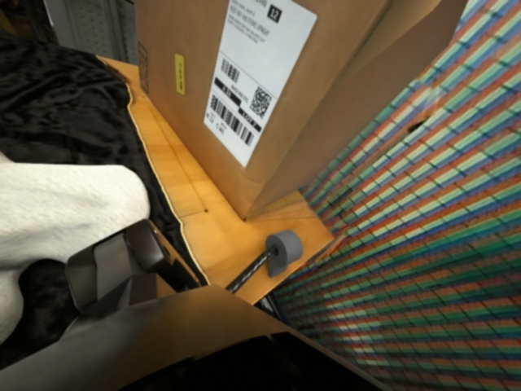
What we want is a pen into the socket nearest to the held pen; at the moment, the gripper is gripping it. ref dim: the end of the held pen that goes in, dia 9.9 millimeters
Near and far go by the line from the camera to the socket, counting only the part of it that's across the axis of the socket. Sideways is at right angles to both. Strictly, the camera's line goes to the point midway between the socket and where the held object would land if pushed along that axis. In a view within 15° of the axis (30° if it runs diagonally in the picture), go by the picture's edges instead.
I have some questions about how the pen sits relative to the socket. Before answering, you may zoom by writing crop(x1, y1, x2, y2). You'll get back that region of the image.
crop(210, 190, 310, 290)
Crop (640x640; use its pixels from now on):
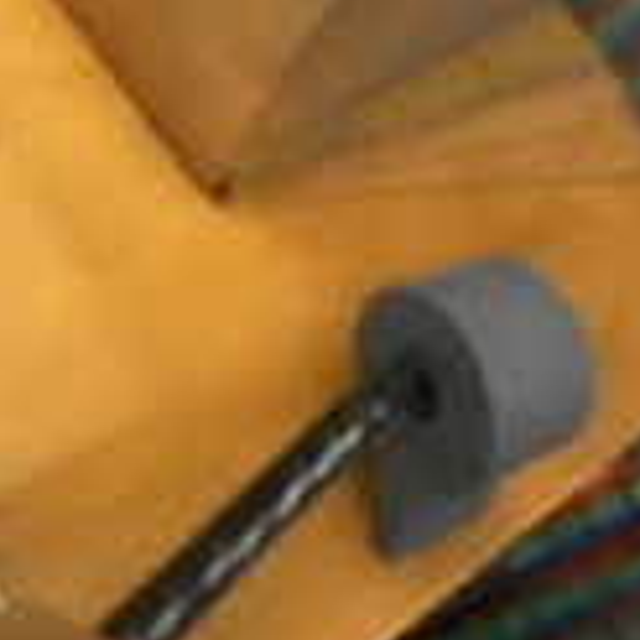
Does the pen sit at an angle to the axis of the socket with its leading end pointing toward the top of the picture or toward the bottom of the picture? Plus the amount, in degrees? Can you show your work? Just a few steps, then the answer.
Leading end at (416, 358)
50 mm back along its center line: (249, 523)
If it were straight, that would be at (198, 441)
The difference has a component of 95.0 px toward the bottom of the picture
At about 6.38 px/mm, that's 95.0 / 6.38 = 14.9 mm
Its back end leans asin(14.9 / 50) = 17° that way, so its leading end points toward the top of the picture
Answer: up, 17°
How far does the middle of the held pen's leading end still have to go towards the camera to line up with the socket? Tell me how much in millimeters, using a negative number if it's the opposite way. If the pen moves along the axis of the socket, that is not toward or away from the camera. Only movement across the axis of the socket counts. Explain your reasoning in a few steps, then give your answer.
Leading end at (416, 358), socket at (416, 391)
Gap along the axis ≈ 1.6 mm
Pushed straight in, it lands at (422, 355)
Its miss has a component of 18.3 px nearer to the camera
Scale that way ≈ 3.06 px/mm
Offset = 18.3 / 3.06 = 6.0 mm
Answer: -6.0
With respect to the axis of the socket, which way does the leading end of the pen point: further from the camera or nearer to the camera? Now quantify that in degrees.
further, 5°
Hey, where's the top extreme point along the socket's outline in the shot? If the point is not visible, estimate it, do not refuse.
(404, 360)
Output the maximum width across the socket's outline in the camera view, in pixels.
69 px
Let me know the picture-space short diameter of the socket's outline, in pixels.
39 px
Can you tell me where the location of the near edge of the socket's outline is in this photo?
(435, 384)
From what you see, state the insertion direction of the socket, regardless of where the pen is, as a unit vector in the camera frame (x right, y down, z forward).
[0.79, -0.10, 0.60]
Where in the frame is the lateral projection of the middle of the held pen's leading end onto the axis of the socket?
(411, 394)
